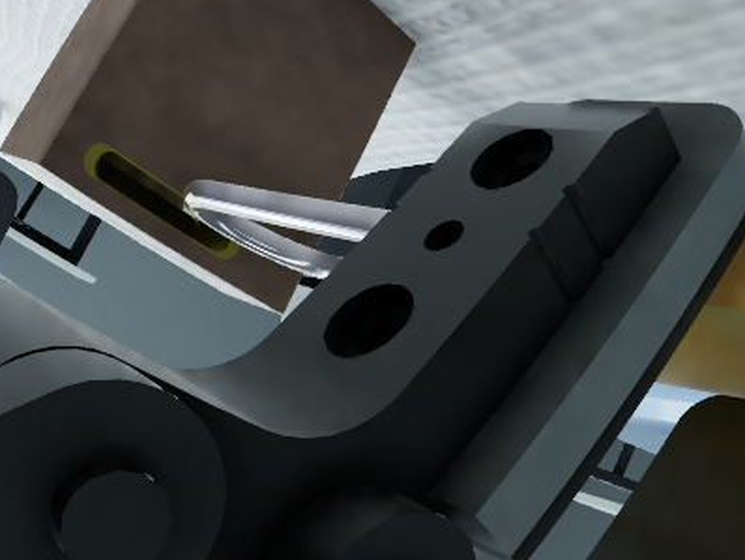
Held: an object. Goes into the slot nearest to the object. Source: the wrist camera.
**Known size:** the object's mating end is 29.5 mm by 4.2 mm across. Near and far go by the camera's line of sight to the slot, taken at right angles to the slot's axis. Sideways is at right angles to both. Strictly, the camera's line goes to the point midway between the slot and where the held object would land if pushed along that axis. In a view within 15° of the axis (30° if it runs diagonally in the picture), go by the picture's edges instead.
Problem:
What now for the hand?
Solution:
It's lined up and straight, so slide it straight in.
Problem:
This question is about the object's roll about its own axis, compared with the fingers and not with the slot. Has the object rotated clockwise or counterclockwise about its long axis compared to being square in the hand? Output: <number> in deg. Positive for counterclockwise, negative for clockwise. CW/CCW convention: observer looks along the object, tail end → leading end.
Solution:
21
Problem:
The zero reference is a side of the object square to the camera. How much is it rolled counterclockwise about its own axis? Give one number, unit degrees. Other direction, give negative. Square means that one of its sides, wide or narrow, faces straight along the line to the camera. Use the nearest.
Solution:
-15
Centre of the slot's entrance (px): (165, 204)
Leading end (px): (222, 221)
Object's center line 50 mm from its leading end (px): (441, 269)
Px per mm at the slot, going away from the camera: 5.0
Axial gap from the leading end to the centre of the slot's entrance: 2.05 cm
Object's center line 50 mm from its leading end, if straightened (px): (433, 274)
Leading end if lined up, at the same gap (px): (222, 220)
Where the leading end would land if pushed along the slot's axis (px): (164, 205)
